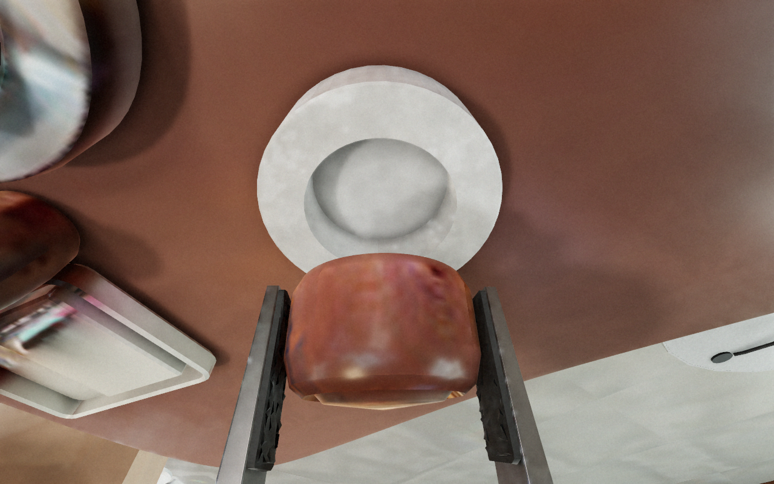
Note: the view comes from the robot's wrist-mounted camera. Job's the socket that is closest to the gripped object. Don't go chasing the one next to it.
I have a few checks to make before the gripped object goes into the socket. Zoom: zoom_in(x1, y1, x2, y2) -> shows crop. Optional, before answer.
zoom_in(160, 60, 560, 460)
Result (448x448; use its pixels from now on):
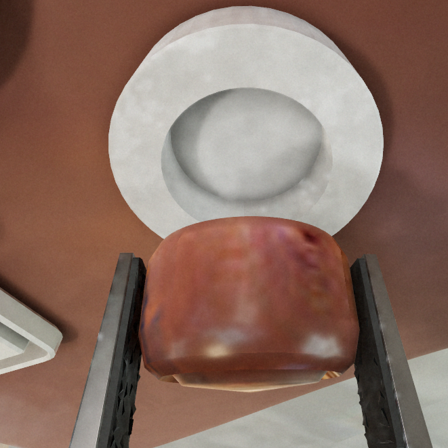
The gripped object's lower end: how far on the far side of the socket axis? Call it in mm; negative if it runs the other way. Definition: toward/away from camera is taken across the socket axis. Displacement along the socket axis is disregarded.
9.7
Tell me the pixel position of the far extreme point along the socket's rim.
(248, 233)
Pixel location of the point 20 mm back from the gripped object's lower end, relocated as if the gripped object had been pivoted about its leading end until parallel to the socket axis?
(249, 304)
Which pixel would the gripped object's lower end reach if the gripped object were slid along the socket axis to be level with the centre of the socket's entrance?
(247, 189)
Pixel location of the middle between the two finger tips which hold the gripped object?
(249, 270)
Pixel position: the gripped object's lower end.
(248, 257)
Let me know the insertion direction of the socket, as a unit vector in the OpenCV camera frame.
[-0.02, -0.62, 0.79]
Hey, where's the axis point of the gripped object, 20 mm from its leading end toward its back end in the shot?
(249, 314)
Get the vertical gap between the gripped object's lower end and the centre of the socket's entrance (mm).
40.9 mm
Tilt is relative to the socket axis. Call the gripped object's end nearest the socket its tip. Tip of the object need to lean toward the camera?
No
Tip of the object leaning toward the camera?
Yes
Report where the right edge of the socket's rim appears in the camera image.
(331, 169)
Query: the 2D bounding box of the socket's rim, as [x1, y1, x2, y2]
[161, 87, 332, 233]
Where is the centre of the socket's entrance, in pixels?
(247, 171)
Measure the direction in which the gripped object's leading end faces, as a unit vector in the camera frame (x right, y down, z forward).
[-0.02, -0.87, 0.50]
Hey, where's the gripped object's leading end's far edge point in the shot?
(248, 284)
